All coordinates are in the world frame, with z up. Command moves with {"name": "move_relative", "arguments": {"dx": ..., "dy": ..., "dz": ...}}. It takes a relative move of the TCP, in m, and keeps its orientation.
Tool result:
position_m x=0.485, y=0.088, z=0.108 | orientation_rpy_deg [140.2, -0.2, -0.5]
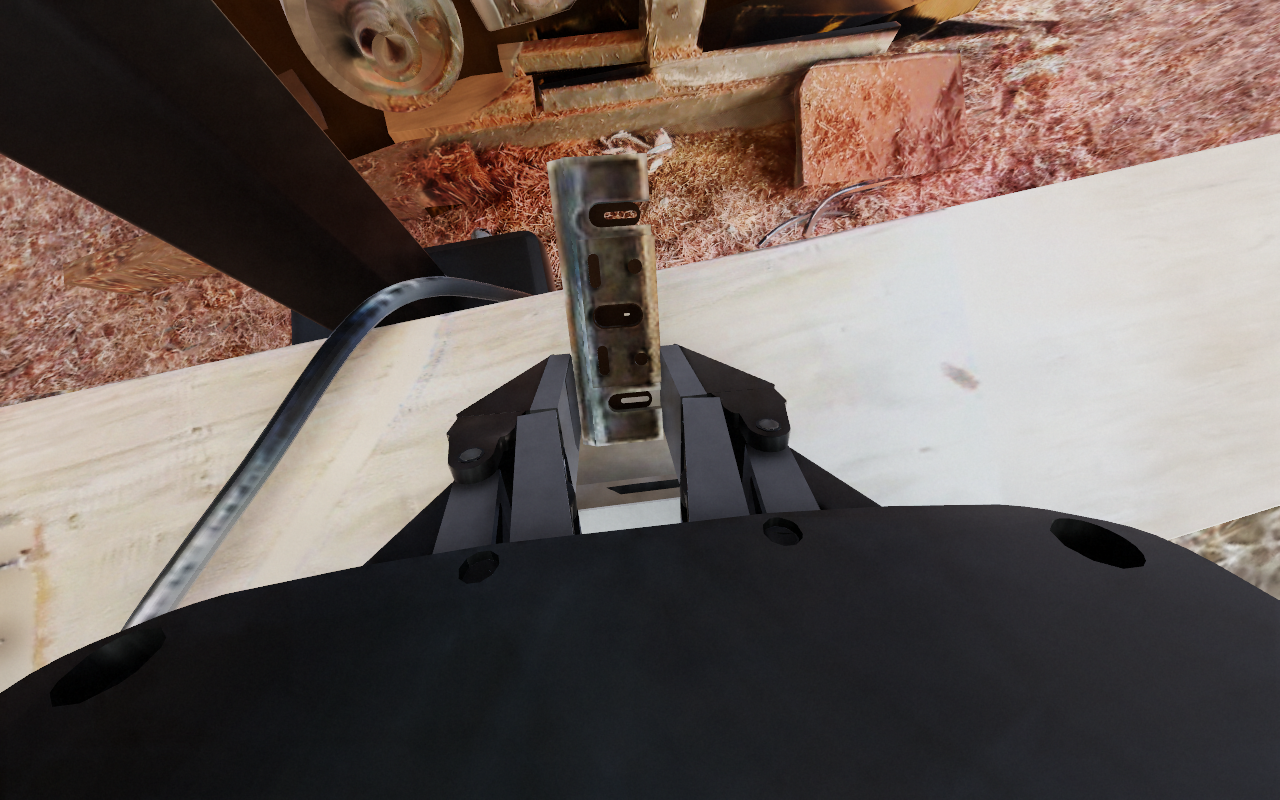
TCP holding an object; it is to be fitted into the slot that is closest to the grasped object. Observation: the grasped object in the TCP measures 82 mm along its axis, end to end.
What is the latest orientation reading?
[140.2, -0.2, -0.5]
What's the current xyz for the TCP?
x=0.485, y=0.088, z=0.108
